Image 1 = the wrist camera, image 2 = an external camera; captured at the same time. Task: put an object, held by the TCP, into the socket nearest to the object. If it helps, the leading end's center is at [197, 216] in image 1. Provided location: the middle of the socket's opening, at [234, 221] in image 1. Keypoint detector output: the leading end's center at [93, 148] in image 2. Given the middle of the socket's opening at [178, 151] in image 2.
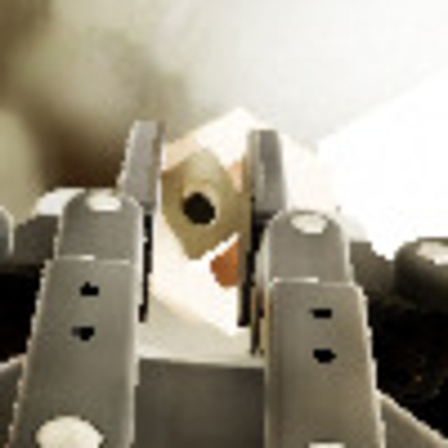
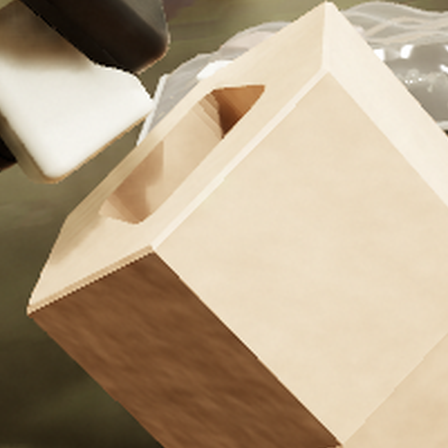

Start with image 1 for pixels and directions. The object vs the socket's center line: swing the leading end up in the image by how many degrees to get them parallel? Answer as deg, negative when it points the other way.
7

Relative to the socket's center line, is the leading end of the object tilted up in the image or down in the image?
down

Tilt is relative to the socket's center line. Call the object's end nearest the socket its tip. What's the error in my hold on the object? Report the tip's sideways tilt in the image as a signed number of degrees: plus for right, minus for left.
-7°

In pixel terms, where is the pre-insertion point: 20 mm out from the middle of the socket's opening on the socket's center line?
[227, 218]

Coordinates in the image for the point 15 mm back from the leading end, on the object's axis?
[200, 204]

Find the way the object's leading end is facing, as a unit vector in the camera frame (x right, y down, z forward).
[-0.04, 0.33, 0.94]

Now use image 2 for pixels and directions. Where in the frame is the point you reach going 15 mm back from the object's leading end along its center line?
[11, 30]

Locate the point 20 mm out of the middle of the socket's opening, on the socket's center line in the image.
[46, 11]

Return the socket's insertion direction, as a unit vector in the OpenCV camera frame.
[0.67, 0.69, 0.27]

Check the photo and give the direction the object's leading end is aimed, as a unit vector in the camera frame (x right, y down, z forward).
[0.56, 0.80, 0.21]

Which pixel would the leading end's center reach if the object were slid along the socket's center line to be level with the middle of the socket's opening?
[132, 188]

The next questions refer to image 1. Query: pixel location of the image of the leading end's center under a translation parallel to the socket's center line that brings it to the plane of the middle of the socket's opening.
[200, 217]

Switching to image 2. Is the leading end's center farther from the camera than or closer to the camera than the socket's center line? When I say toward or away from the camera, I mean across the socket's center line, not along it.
farther

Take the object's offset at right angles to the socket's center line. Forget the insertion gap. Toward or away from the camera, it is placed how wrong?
Too far away from the camera
